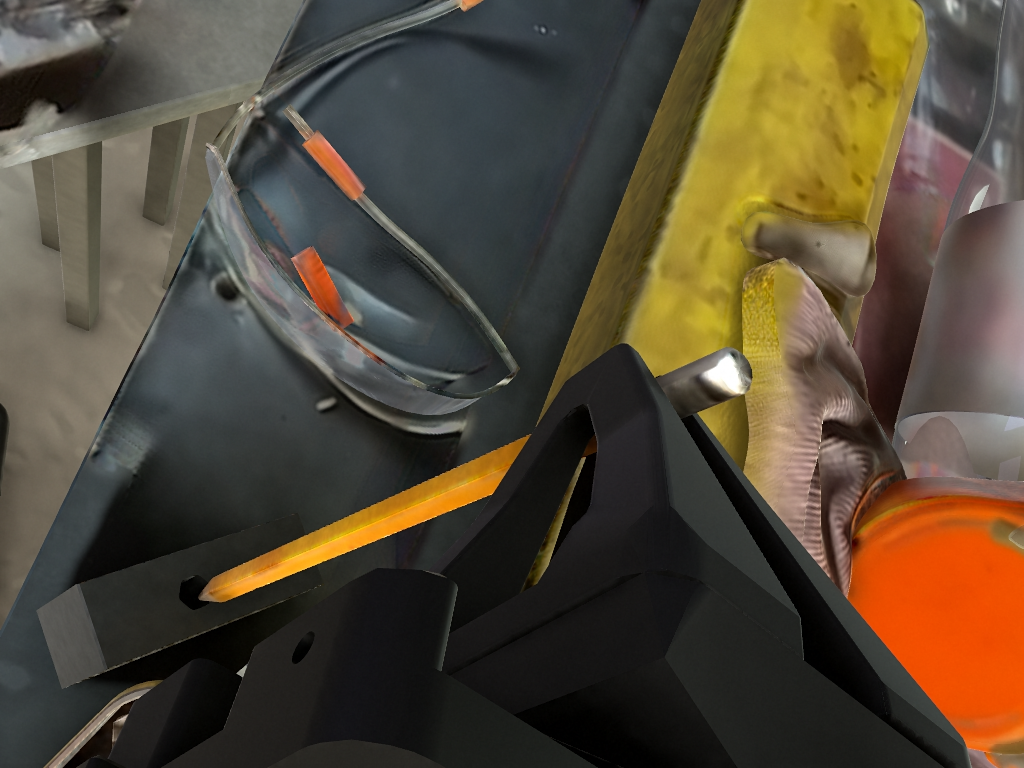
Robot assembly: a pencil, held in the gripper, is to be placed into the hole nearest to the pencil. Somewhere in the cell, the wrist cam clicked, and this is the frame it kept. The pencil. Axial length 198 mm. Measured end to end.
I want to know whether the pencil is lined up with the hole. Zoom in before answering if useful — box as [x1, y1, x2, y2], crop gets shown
[160, 540, 270, 650]
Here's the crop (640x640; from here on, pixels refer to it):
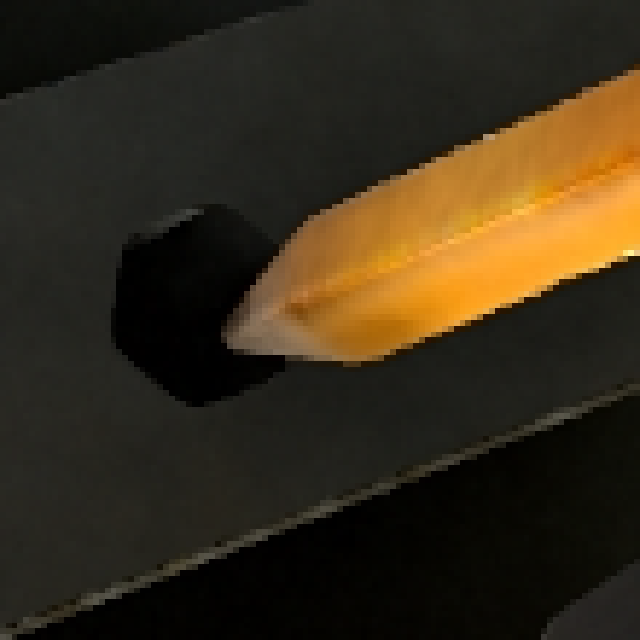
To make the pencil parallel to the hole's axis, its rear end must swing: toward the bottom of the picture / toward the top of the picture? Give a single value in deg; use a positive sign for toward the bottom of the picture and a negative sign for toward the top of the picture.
-1
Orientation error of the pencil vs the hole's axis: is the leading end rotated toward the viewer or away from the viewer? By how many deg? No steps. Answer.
1 deg away
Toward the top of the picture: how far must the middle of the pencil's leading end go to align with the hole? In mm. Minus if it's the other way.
2
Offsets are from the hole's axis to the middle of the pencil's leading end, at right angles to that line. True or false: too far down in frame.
True
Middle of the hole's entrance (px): (206, 304)
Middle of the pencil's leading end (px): (227, 337)
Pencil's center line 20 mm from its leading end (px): (396, 266)
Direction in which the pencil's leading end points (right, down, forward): [-0.62, 0.32, 0.71]
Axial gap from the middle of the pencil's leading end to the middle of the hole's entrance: 2 mm
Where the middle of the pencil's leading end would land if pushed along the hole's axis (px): (213, 344)
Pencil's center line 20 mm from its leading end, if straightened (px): (396, 254)
